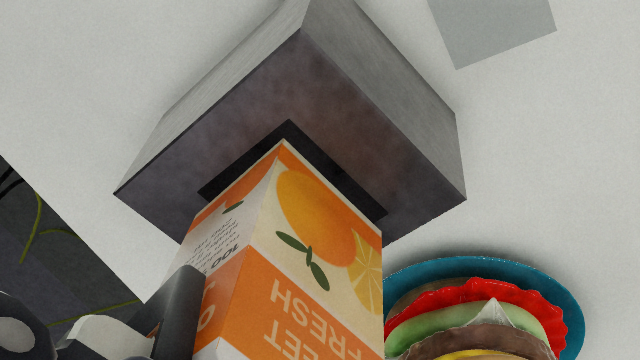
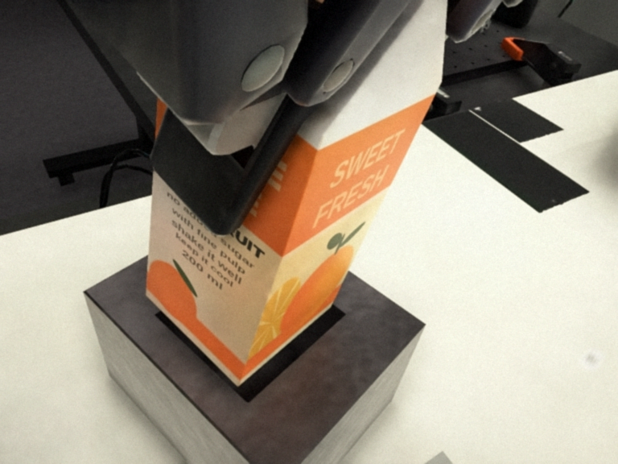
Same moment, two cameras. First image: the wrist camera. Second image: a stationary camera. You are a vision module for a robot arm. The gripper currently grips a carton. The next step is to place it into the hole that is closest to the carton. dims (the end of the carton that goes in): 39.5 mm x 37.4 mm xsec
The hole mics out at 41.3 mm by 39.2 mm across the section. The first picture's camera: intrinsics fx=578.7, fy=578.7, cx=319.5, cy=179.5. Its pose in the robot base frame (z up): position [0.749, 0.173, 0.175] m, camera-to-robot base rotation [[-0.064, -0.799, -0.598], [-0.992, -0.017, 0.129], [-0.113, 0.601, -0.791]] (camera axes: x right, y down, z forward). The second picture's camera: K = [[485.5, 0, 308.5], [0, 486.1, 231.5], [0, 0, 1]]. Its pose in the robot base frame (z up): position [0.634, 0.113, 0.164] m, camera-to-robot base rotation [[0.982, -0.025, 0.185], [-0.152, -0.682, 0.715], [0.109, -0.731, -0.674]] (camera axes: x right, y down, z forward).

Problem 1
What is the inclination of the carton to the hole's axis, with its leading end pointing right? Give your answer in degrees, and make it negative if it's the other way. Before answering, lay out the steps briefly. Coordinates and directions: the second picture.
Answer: Leading end at [242, 301]
30 mm back along its center line: [261, 228]
If it were straight, that would be at [244, 224]
The difference has a component of 17.3 px right
At about 4.04 px/mm, that's 17.3 / 4.04 = 4.3 mm
Its rear end leans asin(4.3 / 30) = 8° that way, so its leading end points left
Final answer: -8
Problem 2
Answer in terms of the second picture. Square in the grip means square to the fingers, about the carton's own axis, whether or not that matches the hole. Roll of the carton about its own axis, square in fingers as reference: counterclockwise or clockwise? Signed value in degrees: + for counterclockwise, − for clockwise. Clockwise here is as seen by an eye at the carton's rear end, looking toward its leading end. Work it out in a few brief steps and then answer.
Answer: Across its leading end, its midline runs from [200, 262] to [288, 343]
Square in the fingers, that would run from [198, 264] to [290, 341]
So it's rolled about 3° clockwise
Final answer: -3
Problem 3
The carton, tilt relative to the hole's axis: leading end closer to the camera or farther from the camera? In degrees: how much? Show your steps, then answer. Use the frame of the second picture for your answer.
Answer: Leading end at [242, 301]
30 mm back along its center line: [261, 228]
If it were straight, that would be at [244, 224]
The difference has a component of 1.8 px closer to the camera
At about 2.71 px/mm, that's 1.8 / 2.71 = 0.7 mm
Its rear end leans asin(0.7 / 30) = 1° that way, so its leading end points farther from the camera
Final answer: Farther, 1 degree
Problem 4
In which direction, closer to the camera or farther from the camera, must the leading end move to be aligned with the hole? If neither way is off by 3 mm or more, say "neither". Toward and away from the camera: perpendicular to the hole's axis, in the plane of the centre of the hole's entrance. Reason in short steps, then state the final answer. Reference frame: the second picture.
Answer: The second picture: leading end at [242, 301], hole at [252, 314]
The first picture: leading end at [287, 223], hole at [291, 202]
Let g be the gap along the axis, d the offset away from the second picture's camera, and s the offset to the right in the second picture
s ≈ -3.1 mm
In the second picture it looks 3.7 mm out along the axis: 0.61 g + 0.79 d + 0.01 s = 3.7
In the first picture it looks 0.3 mm across the axis (right is positive): -0.98 d - 0.18 s = 0.3
Solving: g = 5.8 mm, d = 0.3 mm
Final answer: neither
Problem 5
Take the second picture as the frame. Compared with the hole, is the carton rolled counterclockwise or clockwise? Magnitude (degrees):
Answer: Counterclockwise, 1 degree
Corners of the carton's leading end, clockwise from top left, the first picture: [194, 215], [283, 137], [382, 231], [291, 296]
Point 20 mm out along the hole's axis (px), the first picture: [280, 250]
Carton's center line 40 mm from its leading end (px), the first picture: [263, 321]
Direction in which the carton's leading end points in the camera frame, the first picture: [0.09, -0.48, 0.87]
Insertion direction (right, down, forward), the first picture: [0.11, -0.60, 0.79]
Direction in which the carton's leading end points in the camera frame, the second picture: [-0.25, 0.70, 0.67]
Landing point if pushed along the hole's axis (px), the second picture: [242, 313]
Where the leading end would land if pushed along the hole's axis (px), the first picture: [290, 210]
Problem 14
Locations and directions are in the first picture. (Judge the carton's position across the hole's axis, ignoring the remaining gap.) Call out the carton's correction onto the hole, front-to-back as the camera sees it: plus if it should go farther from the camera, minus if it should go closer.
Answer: -3.1 mm
